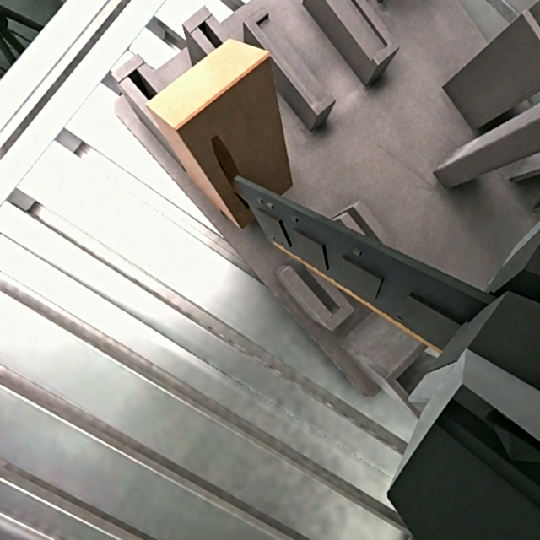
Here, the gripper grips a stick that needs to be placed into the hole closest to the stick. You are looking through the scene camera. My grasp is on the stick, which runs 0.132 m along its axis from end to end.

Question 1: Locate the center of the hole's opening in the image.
(235, 179)

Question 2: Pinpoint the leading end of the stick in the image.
(256, 214)

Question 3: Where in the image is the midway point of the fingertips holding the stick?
(522, 363)

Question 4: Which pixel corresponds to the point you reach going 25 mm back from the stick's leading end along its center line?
(317, 250)

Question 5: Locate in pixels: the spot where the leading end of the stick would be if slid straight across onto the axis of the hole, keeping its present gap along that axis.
(262, 202)

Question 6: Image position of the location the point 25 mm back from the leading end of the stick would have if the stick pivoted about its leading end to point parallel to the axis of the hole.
(311, 263)

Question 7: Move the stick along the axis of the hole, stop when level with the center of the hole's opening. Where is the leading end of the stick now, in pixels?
(230, 191)

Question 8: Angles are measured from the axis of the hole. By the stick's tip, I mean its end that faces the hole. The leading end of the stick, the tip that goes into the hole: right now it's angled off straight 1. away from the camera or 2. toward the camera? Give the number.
1

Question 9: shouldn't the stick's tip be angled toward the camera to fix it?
yes

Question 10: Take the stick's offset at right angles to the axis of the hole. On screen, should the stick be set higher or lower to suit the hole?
higher

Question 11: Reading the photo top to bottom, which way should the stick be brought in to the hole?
Toward the top

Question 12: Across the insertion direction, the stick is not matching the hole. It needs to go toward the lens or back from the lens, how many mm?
Toward the lens, 1.4 mm.

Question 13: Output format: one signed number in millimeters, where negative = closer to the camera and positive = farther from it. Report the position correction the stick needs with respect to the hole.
-1.4
